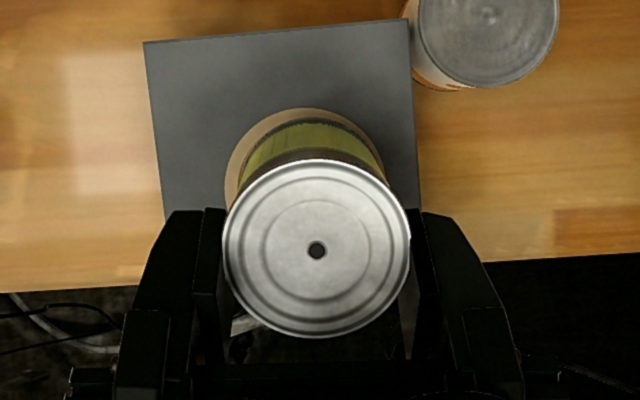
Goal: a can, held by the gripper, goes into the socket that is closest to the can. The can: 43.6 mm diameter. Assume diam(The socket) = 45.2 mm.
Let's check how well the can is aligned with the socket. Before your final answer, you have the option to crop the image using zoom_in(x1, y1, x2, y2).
zoom_in(150, 40, 430, 320)
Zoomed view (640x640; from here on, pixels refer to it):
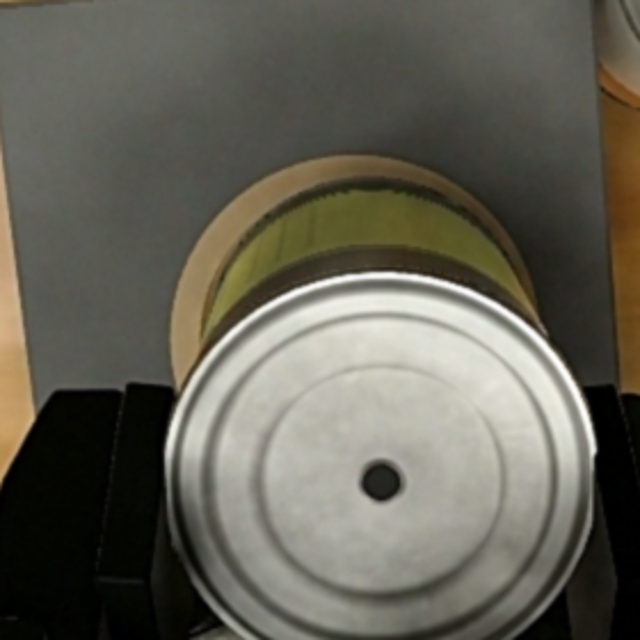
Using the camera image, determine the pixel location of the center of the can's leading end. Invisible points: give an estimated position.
(369, 332)
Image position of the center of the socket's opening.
(355, 341)
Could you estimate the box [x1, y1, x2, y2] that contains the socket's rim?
[200, 186, 510, 492]
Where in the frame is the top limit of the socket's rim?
(355, 185)
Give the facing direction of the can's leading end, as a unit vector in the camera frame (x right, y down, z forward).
[-0.03, -0.27, 0.96]
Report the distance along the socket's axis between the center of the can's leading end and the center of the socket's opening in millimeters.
Unclear from nearly end-on: probably 0 to 22 mm. A side view would help.
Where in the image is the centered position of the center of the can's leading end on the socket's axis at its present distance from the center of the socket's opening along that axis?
(355, 351)
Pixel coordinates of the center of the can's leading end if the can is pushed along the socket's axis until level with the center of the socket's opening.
(368, 323)
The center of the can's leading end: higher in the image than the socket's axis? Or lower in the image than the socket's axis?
Higher
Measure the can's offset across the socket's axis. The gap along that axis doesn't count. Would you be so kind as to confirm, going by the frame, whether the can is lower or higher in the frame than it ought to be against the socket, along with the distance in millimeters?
Higher, 2.6 mm
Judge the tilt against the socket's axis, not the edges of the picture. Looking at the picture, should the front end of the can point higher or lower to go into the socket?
lower
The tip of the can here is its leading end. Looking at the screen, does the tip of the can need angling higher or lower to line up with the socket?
Lower
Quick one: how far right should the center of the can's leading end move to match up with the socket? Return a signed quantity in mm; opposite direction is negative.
-1.9
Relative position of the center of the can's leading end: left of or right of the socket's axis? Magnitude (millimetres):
Right, 1.9 mm
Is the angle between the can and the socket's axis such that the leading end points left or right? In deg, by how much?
Left, 1°
